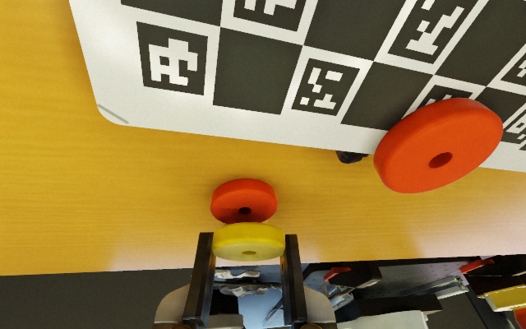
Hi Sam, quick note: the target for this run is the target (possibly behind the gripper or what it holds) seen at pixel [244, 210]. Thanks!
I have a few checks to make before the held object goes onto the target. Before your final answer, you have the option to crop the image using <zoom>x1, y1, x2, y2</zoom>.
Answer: <zoom>180, 130, 320, 270</zoom>
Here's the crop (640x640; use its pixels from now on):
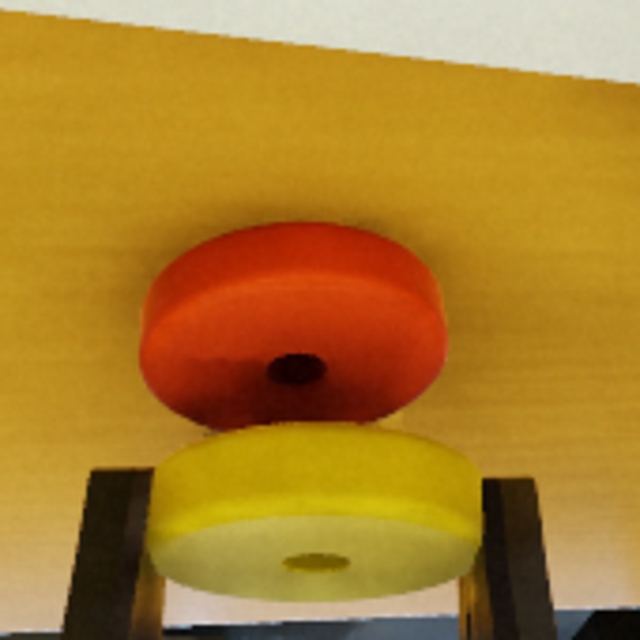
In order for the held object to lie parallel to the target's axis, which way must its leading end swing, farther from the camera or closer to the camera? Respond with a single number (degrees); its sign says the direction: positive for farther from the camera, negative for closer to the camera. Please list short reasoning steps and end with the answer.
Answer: If it were straight, the held object would be seen about 65° from end-on
It's seen about 71° from end-on
Its back end leans 71 - 65 = 6° farther from the camera, so its leading end points closer to the camera
So: 6
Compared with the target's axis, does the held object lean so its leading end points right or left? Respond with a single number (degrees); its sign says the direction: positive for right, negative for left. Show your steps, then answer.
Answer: Leading end at (316, 480)
10 mm back along its center line: (315, 571)
If it were straight, that would be at (321, 567)
The difference has a component of 5.9 px left
At about 9.28 px/mm, that's 5.9 / 9.28 = 0.6 mm
Its back end leans asin(0.6 / 10) = 3° that way, so its leading end points right
So: 3
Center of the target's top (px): (296, 370)
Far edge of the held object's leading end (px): (319, 530)
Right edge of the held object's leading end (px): (482, 478)
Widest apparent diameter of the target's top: 308 px
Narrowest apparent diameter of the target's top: 160 px
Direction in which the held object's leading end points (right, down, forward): [-0.02, -0.82, 0.58]
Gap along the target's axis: 14.3 mm
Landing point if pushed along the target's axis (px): (310, 370)
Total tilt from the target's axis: 7 degrees
